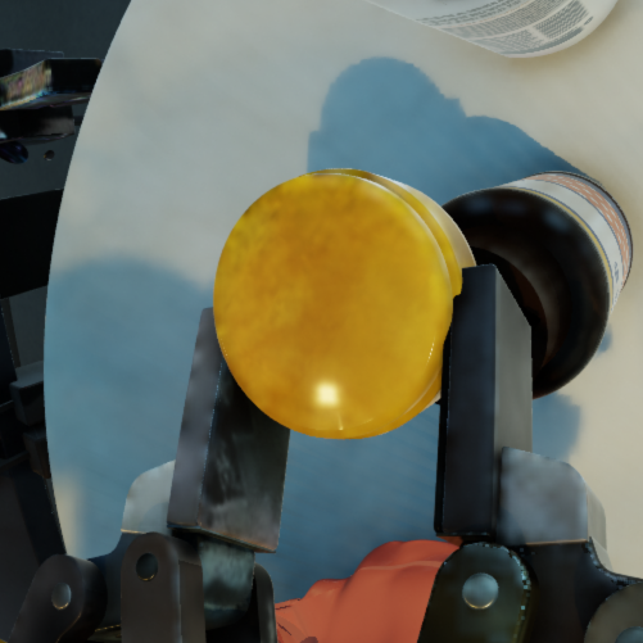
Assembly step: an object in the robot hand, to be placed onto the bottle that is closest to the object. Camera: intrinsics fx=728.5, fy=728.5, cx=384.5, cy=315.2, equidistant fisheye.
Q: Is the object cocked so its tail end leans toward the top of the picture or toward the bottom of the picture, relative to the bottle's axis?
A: Up
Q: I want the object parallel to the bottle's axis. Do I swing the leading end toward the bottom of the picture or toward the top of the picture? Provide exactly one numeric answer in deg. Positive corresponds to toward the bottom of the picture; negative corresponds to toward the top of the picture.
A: -8
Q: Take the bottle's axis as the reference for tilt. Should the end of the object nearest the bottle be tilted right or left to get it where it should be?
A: left
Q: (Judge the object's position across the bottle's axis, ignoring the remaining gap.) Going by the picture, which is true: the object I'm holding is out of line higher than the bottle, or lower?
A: higher
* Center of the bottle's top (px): (462, 331)
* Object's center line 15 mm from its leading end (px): (316, 308)
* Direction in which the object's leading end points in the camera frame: [0.42, -0.08, 0.90]
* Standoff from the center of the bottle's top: 18.7 mm
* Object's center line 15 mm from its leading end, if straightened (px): (319, 323)
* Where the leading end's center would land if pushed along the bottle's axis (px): (405, 279)
